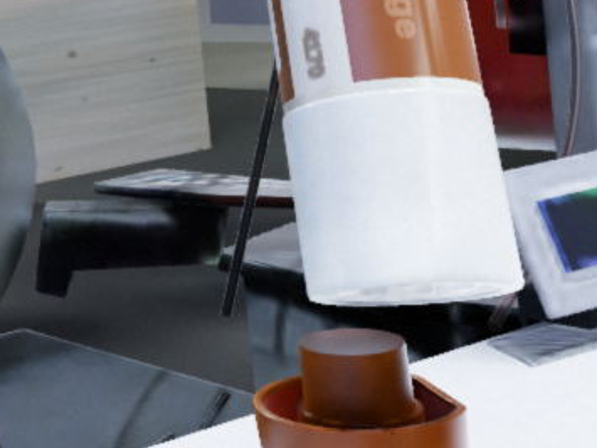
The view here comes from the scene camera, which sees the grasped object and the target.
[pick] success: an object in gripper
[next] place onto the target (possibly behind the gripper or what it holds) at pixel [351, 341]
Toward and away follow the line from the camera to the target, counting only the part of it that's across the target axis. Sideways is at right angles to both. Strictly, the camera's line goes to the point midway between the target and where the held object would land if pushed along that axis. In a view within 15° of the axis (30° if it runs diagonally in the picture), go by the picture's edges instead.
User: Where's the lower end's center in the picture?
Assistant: [414, 295]
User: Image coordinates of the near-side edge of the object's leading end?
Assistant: [413, 284]
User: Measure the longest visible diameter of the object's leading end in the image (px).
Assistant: 217
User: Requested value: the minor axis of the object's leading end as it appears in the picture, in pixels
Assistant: 21
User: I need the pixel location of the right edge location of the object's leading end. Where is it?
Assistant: [524, 288]
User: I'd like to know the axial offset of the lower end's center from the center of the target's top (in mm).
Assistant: 5.1
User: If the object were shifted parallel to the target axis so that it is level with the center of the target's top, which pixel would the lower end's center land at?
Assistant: [421, 353]
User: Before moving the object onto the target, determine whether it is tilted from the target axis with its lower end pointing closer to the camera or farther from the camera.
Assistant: closer
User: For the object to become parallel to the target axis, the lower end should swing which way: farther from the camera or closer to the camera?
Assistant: farther
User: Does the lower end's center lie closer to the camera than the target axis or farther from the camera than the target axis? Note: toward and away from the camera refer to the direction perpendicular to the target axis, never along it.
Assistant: closer
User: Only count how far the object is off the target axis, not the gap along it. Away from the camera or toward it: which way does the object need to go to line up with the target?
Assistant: away
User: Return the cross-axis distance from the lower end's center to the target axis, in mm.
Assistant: 7.1
